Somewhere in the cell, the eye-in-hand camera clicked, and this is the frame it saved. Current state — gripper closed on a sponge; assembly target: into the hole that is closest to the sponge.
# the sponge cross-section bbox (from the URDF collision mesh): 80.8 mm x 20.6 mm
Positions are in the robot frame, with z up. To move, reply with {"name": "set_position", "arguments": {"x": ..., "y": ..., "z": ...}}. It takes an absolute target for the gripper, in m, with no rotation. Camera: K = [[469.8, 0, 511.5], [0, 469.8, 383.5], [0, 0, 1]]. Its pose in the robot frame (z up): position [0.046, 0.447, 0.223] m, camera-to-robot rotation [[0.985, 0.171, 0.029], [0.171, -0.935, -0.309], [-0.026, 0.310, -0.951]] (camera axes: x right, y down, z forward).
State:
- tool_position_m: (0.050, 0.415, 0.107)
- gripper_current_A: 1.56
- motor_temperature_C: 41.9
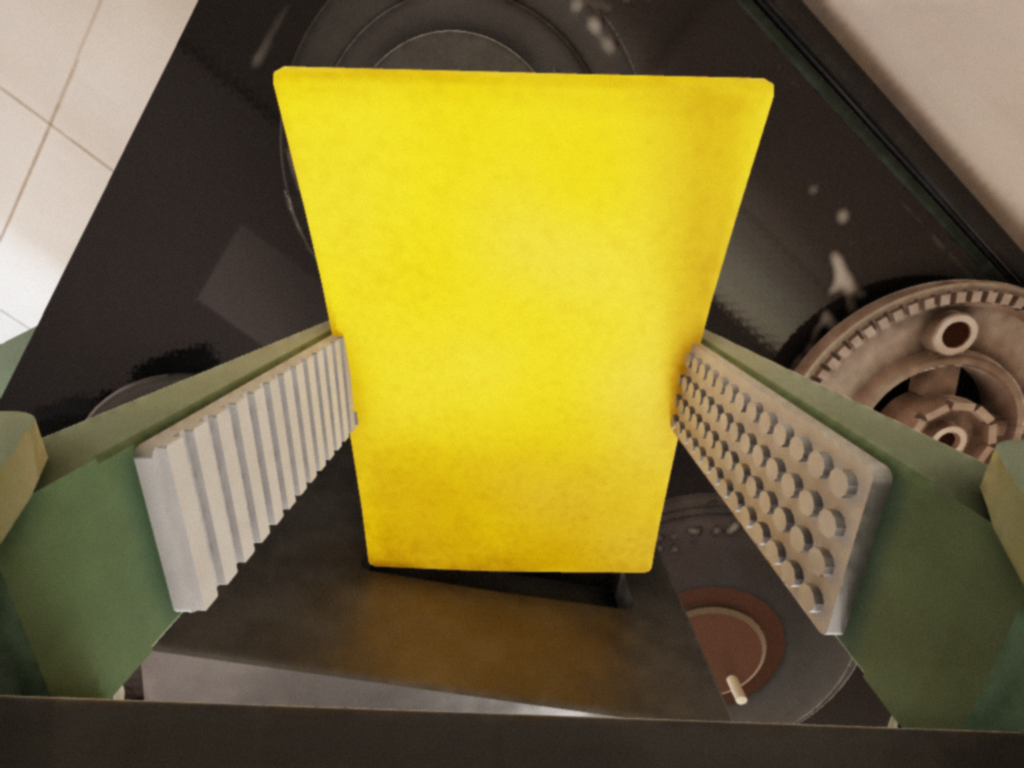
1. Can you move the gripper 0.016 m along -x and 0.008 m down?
{"name": "set_position", "arguments": {"x": 0.034, "y": 0.415, "z": 0.099}}
